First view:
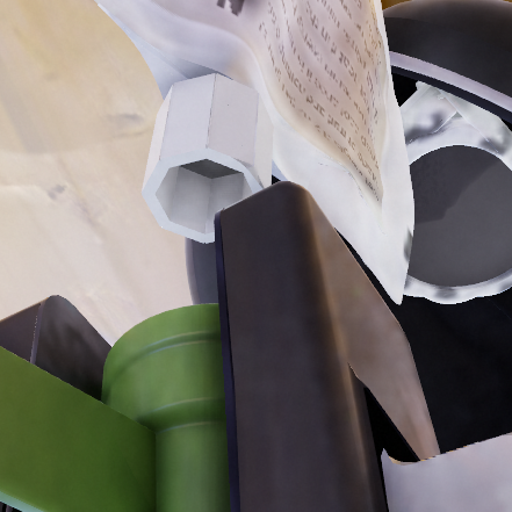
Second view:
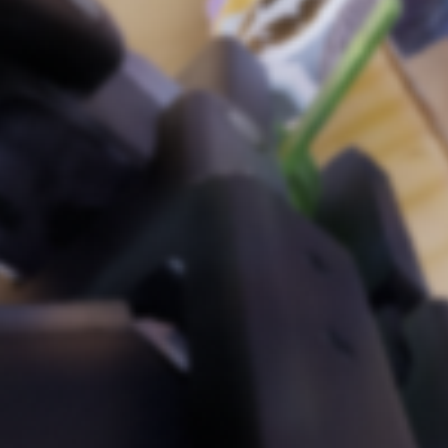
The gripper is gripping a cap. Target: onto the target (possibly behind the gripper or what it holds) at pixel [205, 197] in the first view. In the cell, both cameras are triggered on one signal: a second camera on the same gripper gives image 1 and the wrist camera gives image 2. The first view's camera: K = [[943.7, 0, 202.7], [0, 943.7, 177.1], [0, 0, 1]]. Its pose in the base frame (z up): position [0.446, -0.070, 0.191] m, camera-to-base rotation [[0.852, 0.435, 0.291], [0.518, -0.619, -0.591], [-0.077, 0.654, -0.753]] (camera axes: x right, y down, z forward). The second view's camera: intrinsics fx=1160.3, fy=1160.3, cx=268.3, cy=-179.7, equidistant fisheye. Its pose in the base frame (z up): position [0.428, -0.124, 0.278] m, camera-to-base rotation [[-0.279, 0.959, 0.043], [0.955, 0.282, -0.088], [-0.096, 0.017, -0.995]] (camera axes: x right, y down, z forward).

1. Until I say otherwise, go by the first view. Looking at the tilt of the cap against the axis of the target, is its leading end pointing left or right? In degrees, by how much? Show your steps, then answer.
Leading end at (214,370)
10 mm back along its center line: (215,480)
If it were straight, that would be at (205,478)
The difference has a component of 10.3 px right
At about 13.39 px/mm, that's 10.3 / 13.39 = 0.8 mm
Its tail end leans asin(0.8 / 10) = 5° that way, so its leading end points left
Answer: Left, 5 deg

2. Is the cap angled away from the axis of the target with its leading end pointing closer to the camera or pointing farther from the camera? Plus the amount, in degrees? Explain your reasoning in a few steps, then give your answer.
Leading end at (214,370)
10 mm back along its center line: (215,480)
If it were straight, that would be at (205,478)
The difference has a component of 0.9 px farther from the camera
At about 7.28 px/mm, that's 0.9 / 7.28 = 0.1 mm
Its tail end leans asin(0.1 / 10) = 1° that way, so its leading end points closer to the camera
Answer: Closer, 1 deg

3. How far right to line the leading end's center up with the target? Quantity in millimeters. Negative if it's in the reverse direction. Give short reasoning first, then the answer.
Leading end at (214,370), target at (205,197)
Gap along the axis ≈ 19.6 mm
Pushed straight on, it lands at (227,209)
Its miss has a component of 23.0 px right
Scale that way ≈ 10.22 px/mm
Offset = 23.0 / 10.22 = 2.3 mm
Answer: -2.3

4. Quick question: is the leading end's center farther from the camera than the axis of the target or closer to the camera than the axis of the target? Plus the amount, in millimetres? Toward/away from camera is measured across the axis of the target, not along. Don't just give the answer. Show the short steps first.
The first view: leading end at (214,370), target at (205,197)
The second view: leading end at (247,182), target at (268,121)
Let g be the gap along the axis, d the offset away from the first view's camera, and s the offset to the right in the first view
s ≈ 2.3 mm
In the first view it looks 14.1 mm out along the axis: 0.67 g + 0.74 d - 0.01 s = 14.1
In the second view it looks 0.1 mm across the axis (right is positive): -0.86 d + 0.5 s = 0.1
Solving: g = 19.7 mm, d = 1.2 mm
Answer: Farther, 1.2 mm
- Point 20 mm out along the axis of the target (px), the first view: (187,362)
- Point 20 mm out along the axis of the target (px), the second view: (253,164)
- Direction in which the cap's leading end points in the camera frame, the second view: [0.09, -0.09, 0.99]
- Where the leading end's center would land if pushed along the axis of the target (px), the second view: (263,137)
